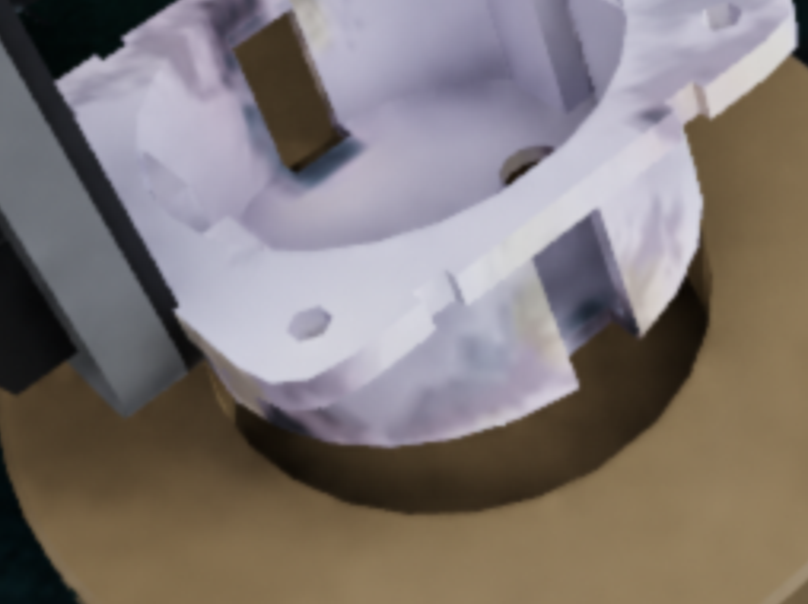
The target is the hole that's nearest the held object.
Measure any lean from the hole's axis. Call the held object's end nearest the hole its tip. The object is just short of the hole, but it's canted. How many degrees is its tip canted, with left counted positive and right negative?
-6.8°

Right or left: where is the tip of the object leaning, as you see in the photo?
right

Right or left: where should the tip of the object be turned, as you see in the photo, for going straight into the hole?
left

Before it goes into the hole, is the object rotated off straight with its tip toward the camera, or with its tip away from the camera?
It's rotated with its tip toward the camera.

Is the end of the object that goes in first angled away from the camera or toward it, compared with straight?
toward

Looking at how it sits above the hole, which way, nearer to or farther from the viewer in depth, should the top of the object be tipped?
Toward the viewer
